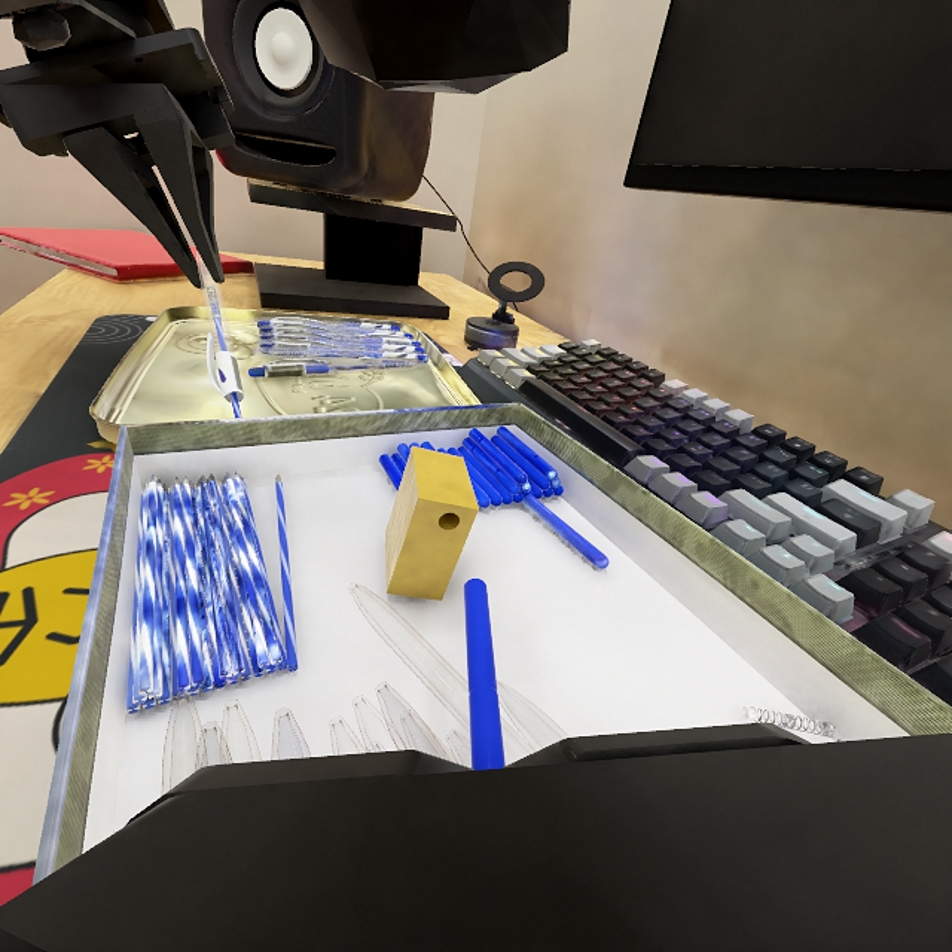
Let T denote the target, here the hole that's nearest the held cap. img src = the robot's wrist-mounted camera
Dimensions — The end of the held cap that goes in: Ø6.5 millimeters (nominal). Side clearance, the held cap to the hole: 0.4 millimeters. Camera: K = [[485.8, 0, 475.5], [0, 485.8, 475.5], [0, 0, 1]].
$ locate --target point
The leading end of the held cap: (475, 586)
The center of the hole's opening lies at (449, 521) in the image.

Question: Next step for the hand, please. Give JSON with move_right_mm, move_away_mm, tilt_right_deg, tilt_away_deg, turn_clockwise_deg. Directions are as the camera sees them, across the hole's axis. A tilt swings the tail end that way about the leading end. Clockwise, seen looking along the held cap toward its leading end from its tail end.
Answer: {"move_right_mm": -3.4, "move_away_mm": 1.7, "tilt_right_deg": 7, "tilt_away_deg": 1, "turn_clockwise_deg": 0}
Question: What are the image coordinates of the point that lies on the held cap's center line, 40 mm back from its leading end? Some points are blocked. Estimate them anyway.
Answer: (485, 720)
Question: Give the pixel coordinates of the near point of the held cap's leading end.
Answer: (473, 577)
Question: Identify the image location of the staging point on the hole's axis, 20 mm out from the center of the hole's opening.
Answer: (457, 559)
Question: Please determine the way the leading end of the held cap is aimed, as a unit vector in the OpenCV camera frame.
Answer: [-0.05, -0.51, 0.86]
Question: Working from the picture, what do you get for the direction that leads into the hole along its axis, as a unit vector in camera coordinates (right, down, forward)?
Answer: [-0.17, -0.51, 0.84]
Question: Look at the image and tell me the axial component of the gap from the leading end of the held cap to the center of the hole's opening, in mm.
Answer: 35 mm
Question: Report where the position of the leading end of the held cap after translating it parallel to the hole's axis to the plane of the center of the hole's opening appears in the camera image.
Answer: (458, 515)
